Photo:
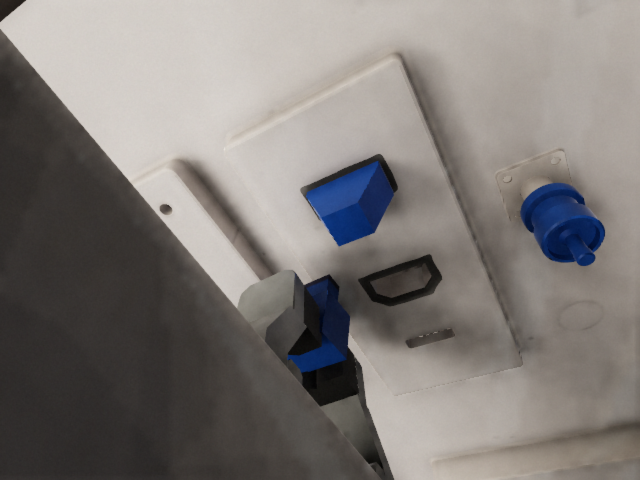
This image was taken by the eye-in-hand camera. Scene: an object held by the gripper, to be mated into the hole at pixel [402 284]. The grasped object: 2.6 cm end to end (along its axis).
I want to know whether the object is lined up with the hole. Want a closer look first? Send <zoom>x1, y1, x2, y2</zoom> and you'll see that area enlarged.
<zoom>170, 160, 490, 480</zoom>
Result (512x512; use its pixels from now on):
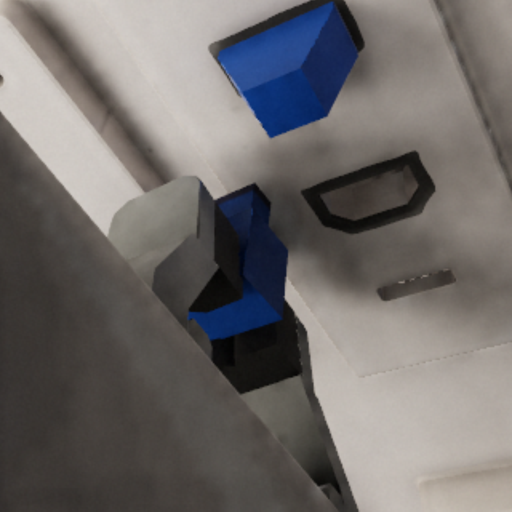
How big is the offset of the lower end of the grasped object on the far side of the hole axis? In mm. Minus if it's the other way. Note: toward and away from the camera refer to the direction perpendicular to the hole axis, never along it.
3.4
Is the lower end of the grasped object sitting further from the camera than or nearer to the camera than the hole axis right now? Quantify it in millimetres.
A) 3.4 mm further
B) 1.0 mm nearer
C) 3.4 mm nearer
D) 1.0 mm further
A
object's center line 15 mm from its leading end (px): (221, 266)
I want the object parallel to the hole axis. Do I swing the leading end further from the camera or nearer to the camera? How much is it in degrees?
0°
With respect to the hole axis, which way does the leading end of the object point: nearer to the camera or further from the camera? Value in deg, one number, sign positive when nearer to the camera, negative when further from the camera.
0
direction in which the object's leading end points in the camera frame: [0.12, -0.59, 0.80]
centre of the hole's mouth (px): (371, 198)
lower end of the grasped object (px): (231, 210)
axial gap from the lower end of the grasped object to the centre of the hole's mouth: 0.9 mm
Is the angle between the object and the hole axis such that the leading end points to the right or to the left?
right
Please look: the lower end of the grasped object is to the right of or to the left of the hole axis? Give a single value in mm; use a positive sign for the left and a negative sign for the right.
27.6
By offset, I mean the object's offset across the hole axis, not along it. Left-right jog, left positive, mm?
-27.6 mm
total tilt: 2°
